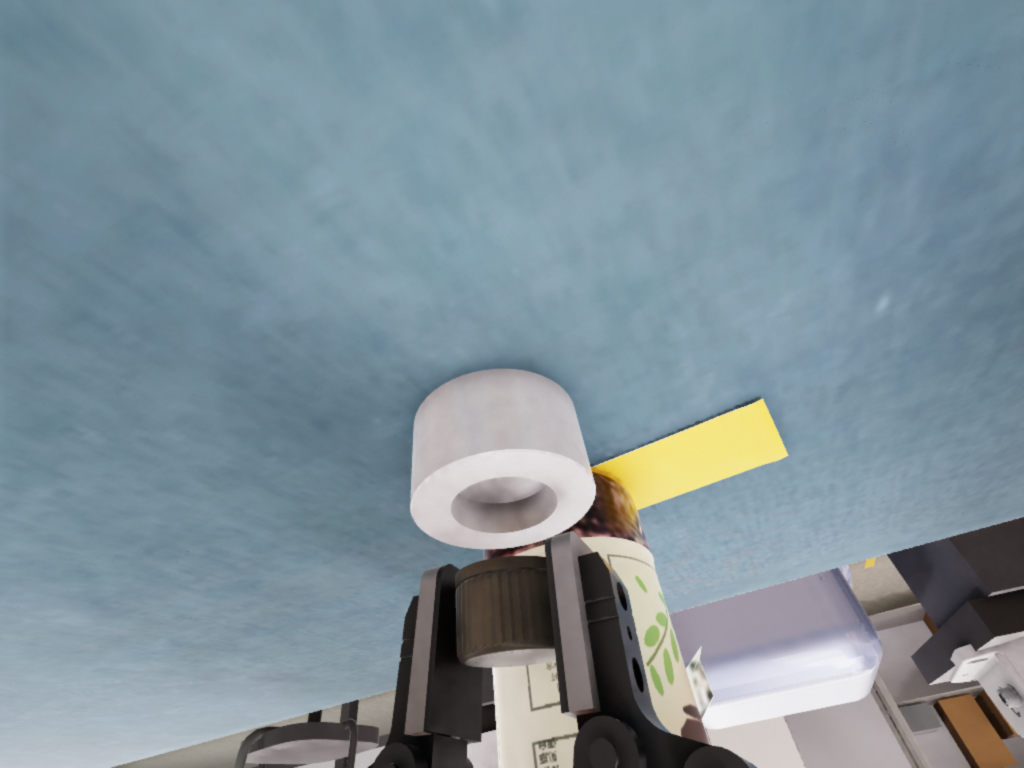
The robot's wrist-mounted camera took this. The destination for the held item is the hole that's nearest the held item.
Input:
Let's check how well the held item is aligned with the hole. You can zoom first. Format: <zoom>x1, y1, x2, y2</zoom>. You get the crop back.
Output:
<zoom>300, 430, 600, 730</zoom>
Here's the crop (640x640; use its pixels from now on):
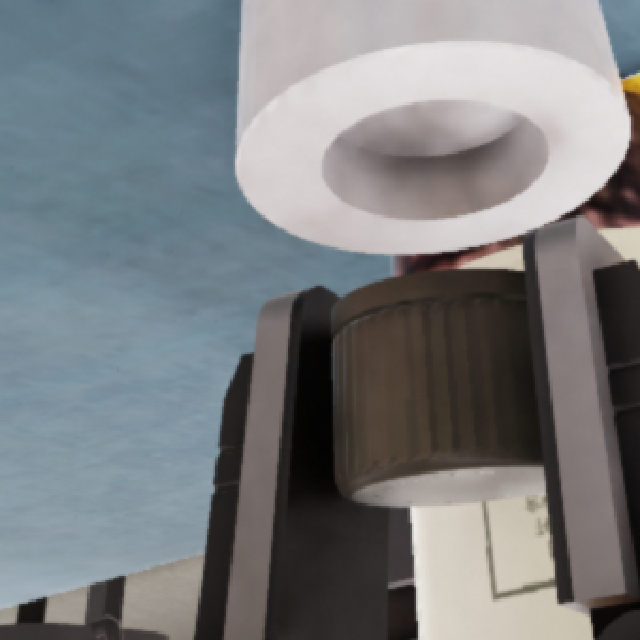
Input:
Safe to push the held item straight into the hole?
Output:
Not yet. Swing the held item's tail end 6.8° towards the camera, pivoting on its leading end. Then slide it straight in.
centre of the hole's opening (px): (436, 164)
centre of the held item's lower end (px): (452, 307)
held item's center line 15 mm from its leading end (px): (462, 440)
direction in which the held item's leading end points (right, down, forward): [-0.08, -0.79, 0.61]
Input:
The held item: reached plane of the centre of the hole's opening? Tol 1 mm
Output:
no
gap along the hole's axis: 0.020 m
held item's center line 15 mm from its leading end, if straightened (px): (466, 436)
